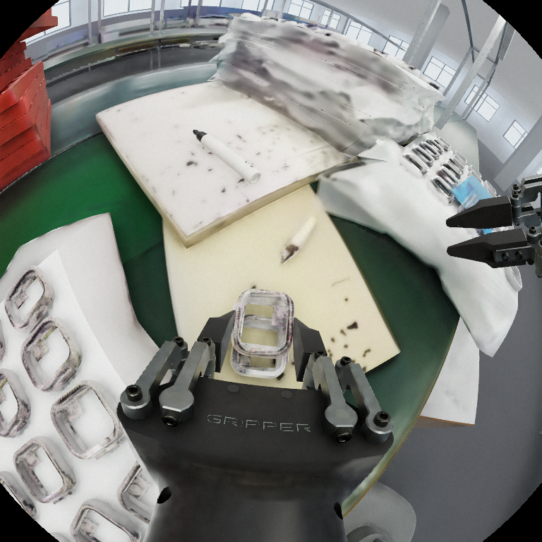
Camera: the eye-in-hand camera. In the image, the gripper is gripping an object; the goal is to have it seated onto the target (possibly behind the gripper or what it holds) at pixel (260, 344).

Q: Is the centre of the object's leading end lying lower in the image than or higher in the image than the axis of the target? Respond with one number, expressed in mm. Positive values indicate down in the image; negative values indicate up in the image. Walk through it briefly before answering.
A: Lower end at (263, 324), target at (260, 344)
Gap along the axis ≈ 10.0 mm
Pushed straight on, it lands at (260, 328)
Its miss has a component of 16.1 px up in the image
Scale that way ≈ 1.24 px/mm
Offset = 16.1 / 1.24 = 13.0 mm
=> -13.0
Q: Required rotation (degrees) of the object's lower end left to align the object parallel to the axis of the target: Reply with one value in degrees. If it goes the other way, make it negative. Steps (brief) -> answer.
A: Lower end at (263, 324)
10 mm back along its center line: (264, 321)
If it were straight, that would be at (265, 321)
The difference has a component of 1.7 px left
At about 1.39 px/mm, that's 1.7 / 1.39 = 1.2 mm
Its back end leans asin(1.2 / 10) = 7° that way, so its lower end points right
=> 7
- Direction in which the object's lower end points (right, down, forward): [-0.09, 0.49, 0.87]
